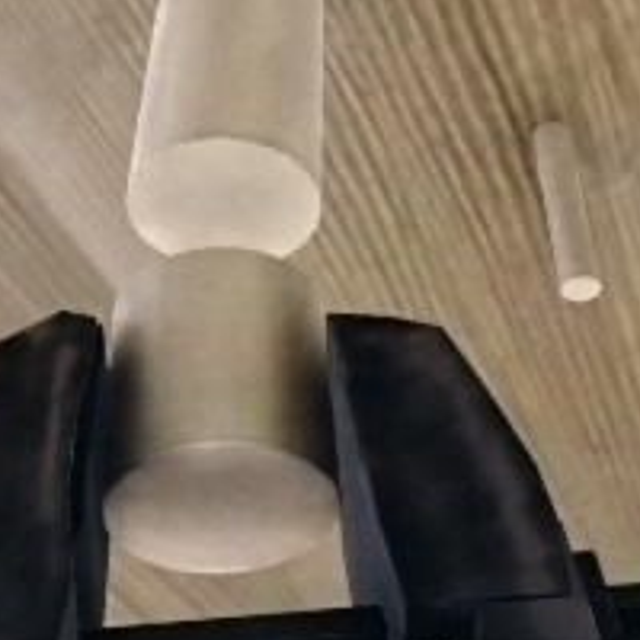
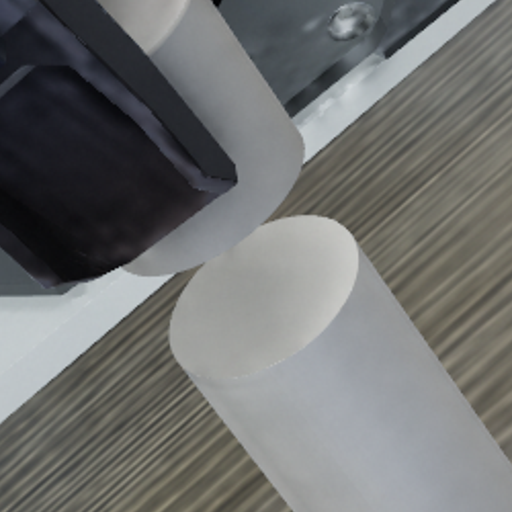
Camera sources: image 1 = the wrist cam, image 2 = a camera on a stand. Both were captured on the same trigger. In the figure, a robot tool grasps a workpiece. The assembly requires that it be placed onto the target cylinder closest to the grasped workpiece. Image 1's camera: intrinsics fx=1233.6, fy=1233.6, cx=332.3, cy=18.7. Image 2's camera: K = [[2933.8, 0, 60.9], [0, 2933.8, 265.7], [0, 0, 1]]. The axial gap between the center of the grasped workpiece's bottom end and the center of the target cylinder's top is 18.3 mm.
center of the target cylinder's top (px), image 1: [224, 207]
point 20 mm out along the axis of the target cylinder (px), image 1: [215, 319]
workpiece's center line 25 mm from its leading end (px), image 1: [222, 483]

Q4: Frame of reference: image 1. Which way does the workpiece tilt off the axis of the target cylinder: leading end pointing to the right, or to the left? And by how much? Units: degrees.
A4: left, 4°

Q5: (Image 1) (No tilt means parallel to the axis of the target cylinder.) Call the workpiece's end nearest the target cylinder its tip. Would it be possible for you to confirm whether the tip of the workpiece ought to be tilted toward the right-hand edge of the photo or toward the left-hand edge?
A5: It ought to be tilted toward the right-hand edge.
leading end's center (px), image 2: [207, 196]
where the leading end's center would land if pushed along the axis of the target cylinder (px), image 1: [227, 215]
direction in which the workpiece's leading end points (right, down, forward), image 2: [0.53, 0.70, 0.49]
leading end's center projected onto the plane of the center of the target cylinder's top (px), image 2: [273, 287]

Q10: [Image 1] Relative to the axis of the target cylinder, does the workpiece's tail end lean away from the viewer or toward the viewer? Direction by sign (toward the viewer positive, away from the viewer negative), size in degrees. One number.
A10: 1
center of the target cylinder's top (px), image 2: [262, 295]
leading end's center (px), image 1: [219, 316]

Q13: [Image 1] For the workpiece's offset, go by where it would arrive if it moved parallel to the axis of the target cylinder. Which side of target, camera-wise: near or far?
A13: Far.
